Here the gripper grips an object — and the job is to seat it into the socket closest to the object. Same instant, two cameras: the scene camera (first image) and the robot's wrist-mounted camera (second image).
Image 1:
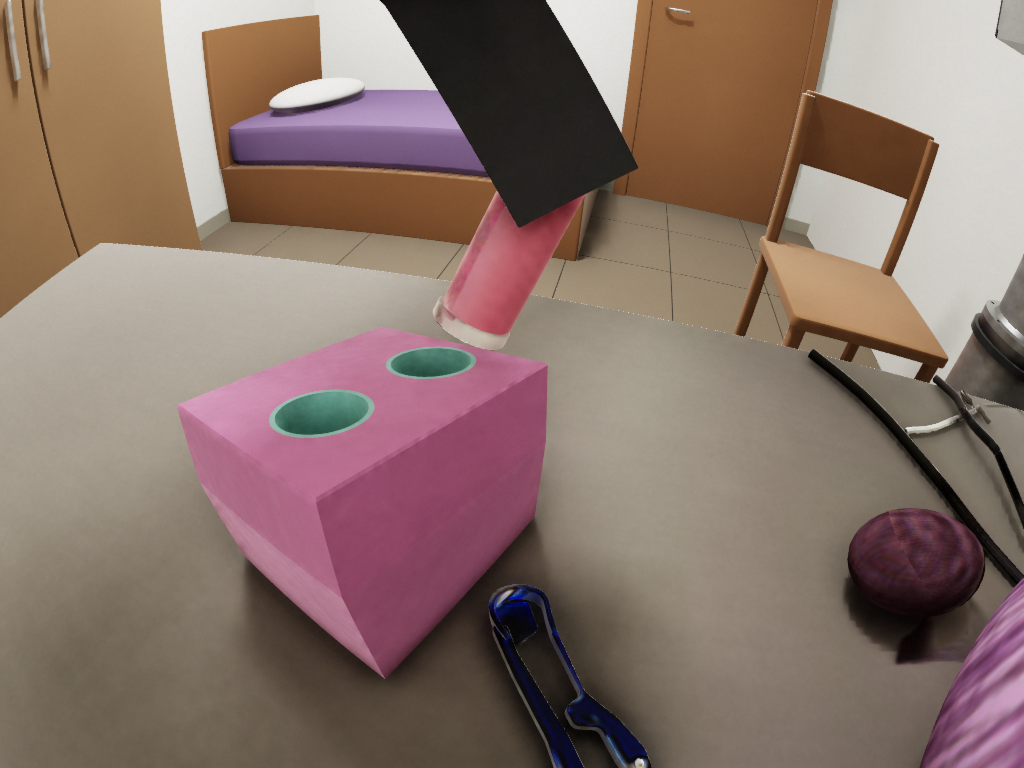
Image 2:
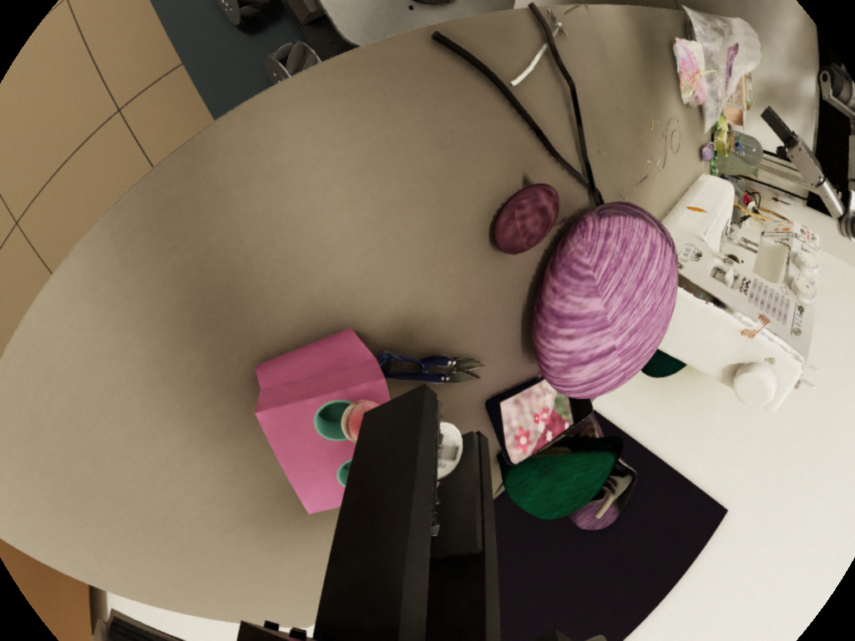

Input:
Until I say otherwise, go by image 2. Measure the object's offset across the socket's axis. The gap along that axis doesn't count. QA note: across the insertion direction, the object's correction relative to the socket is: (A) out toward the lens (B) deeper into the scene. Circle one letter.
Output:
B
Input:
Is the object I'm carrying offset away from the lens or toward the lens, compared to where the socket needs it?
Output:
It's offset toward the lens.
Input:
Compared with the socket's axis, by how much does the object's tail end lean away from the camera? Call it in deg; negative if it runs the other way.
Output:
-16
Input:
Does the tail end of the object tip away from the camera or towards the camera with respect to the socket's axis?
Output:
towards
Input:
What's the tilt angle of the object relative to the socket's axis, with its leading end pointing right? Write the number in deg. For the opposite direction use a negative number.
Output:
-22
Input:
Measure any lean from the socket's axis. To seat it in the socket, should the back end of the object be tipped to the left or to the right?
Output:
left
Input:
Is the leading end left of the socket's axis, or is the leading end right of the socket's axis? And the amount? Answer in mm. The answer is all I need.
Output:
right, 11 mm
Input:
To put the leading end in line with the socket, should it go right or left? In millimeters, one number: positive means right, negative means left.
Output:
-11
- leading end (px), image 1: [467, 328]
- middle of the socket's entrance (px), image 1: [430, 361]
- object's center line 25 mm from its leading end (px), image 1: [510, 245]
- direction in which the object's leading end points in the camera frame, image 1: [-0.45, 0.80, 0.39]
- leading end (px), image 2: [361, 421]
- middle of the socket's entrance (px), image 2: [339, 421]
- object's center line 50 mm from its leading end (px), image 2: [427, 447]
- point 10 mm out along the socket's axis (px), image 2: [340, 432]
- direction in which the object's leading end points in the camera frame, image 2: [-0.62, 0.06, 0.78]
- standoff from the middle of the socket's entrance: 10 mm
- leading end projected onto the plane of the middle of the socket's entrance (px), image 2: [358, 409]
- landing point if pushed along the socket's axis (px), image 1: [469, 365]
